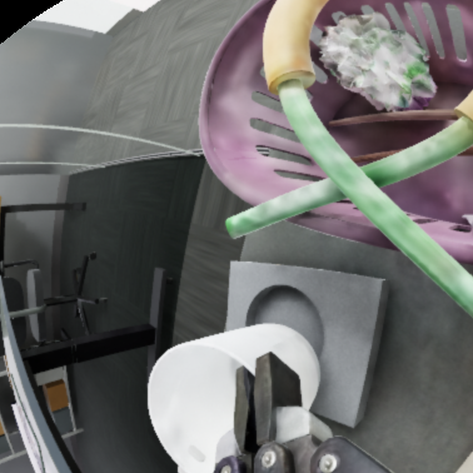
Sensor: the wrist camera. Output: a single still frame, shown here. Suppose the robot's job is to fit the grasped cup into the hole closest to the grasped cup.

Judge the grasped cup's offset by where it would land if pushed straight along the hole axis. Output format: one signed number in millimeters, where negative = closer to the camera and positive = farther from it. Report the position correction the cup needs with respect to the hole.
-6.2
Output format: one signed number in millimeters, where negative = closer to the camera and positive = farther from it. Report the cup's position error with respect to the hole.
6.2
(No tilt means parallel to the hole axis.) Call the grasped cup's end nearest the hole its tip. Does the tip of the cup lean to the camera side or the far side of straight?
It leans to the far side, by 14°.
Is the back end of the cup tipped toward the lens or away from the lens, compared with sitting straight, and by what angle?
Toward the lens, 14°
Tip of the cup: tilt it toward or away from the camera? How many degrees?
Toward, 14°
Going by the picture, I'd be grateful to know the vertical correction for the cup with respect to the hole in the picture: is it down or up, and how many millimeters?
Up, 23.5 mm
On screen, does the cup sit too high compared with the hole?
No
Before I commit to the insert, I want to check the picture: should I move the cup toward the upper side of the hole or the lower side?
Move it toward the upper side in the picture.
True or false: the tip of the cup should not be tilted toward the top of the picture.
True
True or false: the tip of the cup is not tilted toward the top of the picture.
False
